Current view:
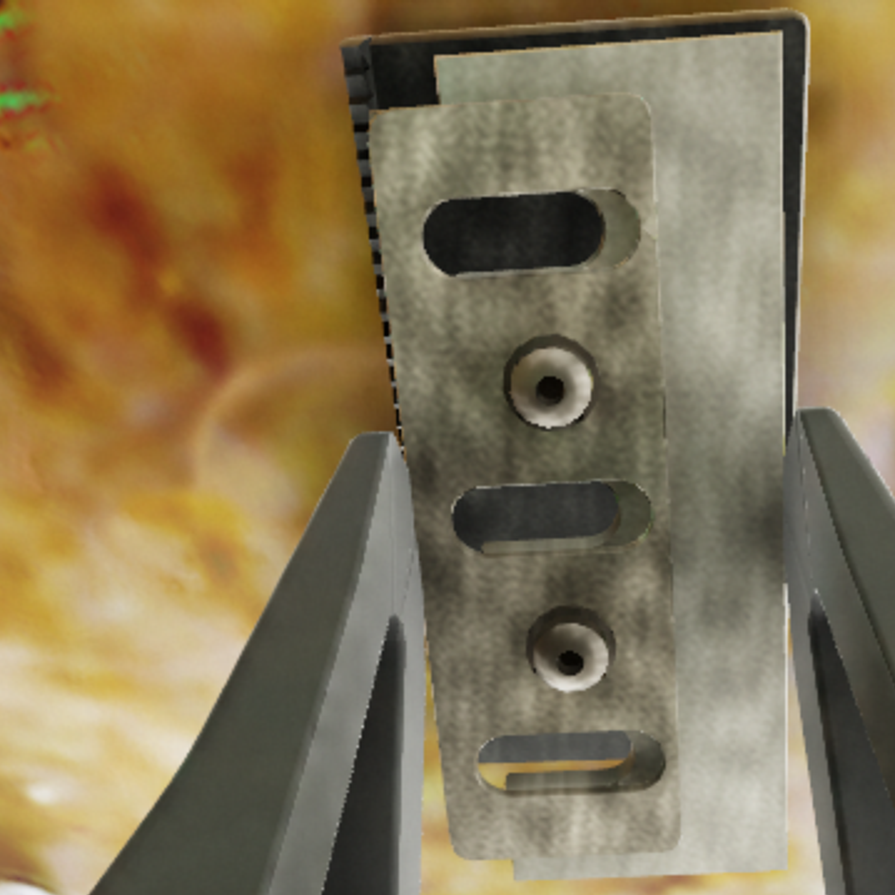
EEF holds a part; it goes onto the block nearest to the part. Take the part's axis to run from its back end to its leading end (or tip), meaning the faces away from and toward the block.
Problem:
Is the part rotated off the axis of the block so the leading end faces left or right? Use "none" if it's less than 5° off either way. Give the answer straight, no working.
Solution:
none

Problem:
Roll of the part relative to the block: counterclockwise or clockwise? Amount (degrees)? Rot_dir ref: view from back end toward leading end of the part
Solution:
1° clockwise

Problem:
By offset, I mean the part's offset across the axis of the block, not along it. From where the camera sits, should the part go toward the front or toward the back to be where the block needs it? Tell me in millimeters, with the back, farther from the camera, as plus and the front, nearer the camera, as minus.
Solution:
+2 mm

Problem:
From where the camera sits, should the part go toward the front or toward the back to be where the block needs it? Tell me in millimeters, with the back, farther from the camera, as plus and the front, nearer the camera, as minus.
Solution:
+2 mm

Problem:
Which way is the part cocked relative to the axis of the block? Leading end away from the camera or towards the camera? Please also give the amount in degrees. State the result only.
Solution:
10° away

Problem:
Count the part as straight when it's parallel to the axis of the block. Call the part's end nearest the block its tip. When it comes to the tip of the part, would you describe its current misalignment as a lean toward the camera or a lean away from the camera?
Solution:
Away
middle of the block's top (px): [599, 457]
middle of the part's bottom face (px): [599, 501]
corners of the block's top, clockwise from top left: [331, 49], [806, 7], [794, 753], [456, 769]
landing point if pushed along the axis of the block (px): [599, 440]
